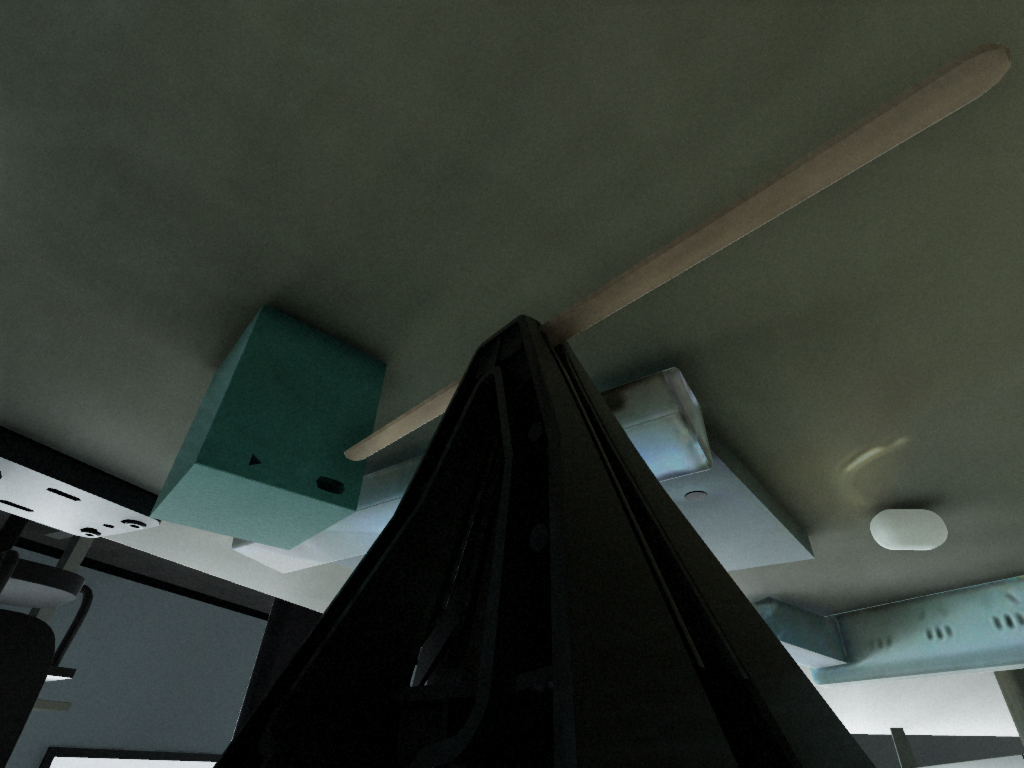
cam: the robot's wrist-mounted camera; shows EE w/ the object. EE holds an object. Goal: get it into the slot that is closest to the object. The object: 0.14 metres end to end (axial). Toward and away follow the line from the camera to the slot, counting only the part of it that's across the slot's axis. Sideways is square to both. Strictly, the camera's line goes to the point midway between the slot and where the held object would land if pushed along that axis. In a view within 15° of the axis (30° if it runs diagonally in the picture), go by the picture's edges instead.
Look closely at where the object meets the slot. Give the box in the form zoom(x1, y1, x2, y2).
zoom(290, 390, 430, 530)
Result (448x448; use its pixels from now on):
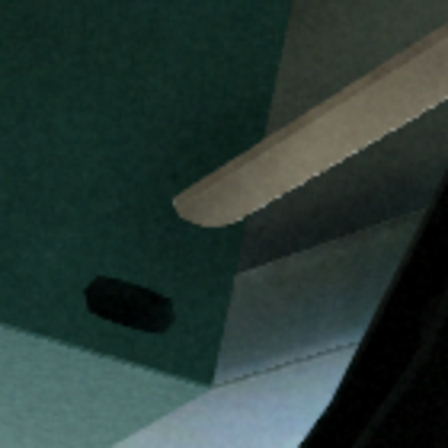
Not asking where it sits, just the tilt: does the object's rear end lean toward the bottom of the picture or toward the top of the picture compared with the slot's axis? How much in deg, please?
Down, 2°
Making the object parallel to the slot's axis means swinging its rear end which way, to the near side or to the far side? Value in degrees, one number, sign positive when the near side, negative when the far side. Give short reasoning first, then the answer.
If it were straight, the object would be seen about 33° from end-on
It's seen about 30° from end-on
Its rear end leans 33 - 30 = 3° to the near side, so its leading end points to the far side
Final answer: -3
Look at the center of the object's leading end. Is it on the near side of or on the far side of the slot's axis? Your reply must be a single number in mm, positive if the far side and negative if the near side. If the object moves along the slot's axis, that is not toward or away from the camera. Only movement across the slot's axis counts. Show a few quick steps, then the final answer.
Leading end at [192, 217], slot at [130, 305]
Gap along the axis ≈ 9.1 mm
Pushed straight in, it lands at [145, 251]
Its miss has a component of 43.2 px to the far side
Scale that way ≈ 10.4 px/mm
Offset = 43.2 / 10.4 = 4.2 mm
Final answer: 4.2
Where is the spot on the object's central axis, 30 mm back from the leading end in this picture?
[375, 104]
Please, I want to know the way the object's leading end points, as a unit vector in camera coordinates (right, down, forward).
[-0.66, 0.37, 0.65]
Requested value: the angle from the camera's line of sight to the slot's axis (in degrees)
30°
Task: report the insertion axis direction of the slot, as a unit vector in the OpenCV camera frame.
[-0.67, 0.43, 0.61]
